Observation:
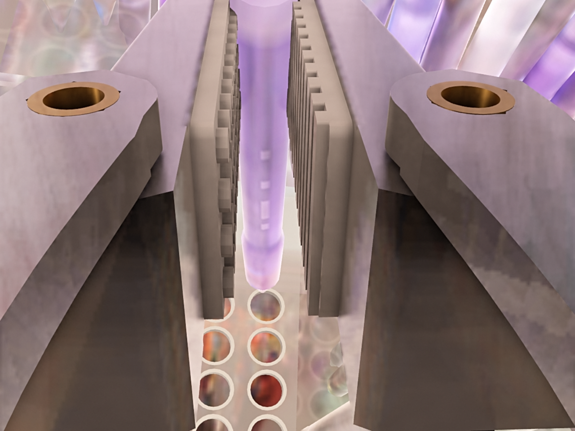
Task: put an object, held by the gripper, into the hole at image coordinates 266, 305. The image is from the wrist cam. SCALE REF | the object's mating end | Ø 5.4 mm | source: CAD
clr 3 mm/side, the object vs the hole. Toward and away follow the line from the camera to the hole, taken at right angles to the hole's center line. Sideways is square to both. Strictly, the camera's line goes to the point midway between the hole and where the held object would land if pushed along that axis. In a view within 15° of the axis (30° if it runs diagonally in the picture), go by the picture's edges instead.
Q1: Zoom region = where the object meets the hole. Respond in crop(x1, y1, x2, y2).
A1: crop(190, 250, 310, 370)
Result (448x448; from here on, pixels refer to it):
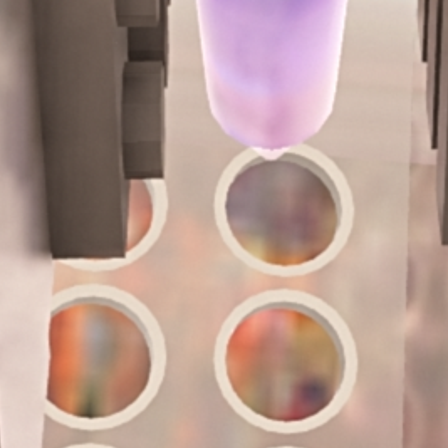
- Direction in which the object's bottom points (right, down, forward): [-0.04, 0.43, 0.90]
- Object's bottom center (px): (271, 152)
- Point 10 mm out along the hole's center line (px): (301, 176)

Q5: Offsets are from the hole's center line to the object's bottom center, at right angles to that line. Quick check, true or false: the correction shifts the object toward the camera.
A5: False
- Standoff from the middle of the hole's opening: 25.2 mm
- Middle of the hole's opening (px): (284, 207)

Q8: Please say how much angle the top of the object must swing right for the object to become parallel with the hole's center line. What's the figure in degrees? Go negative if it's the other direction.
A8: 7.8

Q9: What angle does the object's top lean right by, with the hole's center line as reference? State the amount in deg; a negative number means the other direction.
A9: -7.8

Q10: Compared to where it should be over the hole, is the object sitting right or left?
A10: left

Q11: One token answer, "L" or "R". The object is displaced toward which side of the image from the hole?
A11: L
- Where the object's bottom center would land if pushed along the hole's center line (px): (231, 234)
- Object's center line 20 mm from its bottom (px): (271, 71)
